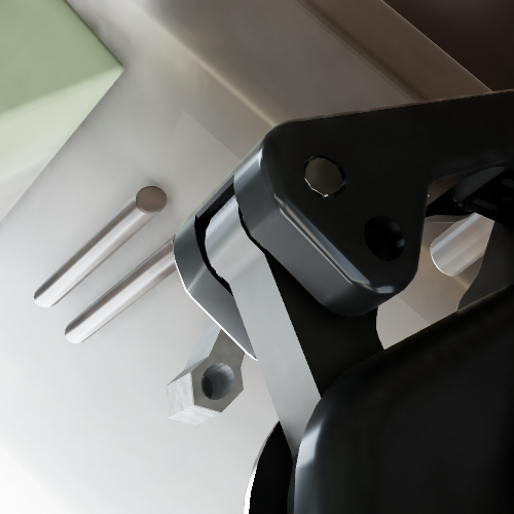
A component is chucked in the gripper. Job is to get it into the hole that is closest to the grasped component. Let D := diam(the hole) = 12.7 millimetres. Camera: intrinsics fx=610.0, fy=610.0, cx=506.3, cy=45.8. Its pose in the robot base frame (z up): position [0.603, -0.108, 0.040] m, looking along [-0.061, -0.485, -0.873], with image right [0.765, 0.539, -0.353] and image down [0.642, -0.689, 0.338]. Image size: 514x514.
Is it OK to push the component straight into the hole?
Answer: Not yet. Swing the component's rear end 8.9° toward the bottom of the picture and 8.0° to the near side, pivoting on its leading end. Move the component 1.0 mm toward the bottom of the picture and 7.9 mm to the near side. Then guide it straight in.
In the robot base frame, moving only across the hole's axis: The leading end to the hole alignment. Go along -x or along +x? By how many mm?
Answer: -x, 1.8 mm
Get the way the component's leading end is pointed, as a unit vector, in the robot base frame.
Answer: [-0.14, -0.97, 0.18]
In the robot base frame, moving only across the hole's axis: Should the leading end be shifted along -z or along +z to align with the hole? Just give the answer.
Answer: +z
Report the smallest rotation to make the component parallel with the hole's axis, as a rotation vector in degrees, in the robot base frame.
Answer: [10, -3, -6]
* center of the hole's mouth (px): (217, 381)
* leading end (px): (444, 258)
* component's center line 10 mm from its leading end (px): (467, 240)
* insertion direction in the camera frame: [-0.71, 0.52, 0.49]
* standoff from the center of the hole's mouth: 126.2 mm
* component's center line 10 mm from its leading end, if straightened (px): (467, 246)
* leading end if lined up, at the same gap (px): (428, 270)
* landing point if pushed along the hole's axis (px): (235, 368)
